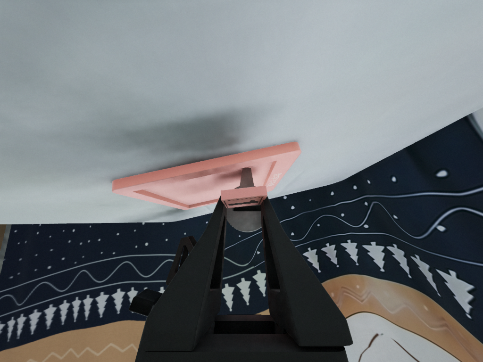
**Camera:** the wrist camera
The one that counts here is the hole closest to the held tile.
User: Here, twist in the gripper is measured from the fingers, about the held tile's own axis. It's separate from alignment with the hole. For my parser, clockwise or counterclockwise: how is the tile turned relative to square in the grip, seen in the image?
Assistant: counterclockwise

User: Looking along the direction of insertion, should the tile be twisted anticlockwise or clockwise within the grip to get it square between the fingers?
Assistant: clockwise

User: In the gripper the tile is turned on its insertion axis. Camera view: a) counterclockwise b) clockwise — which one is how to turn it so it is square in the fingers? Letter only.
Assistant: b

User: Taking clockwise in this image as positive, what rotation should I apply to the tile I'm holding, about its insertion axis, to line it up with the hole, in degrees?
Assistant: +6°

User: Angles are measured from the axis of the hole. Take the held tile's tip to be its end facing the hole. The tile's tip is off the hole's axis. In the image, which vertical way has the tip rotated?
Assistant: Down

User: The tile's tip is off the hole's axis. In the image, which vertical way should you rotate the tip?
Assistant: Up

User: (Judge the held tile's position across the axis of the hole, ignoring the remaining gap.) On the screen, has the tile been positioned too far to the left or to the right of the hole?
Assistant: It has been positioned too far to the left.

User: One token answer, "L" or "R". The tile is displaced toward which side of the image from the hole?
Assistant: L

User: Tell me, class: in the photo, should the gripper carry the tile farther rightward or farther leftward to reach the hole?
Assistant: It should carry it farther rightward.
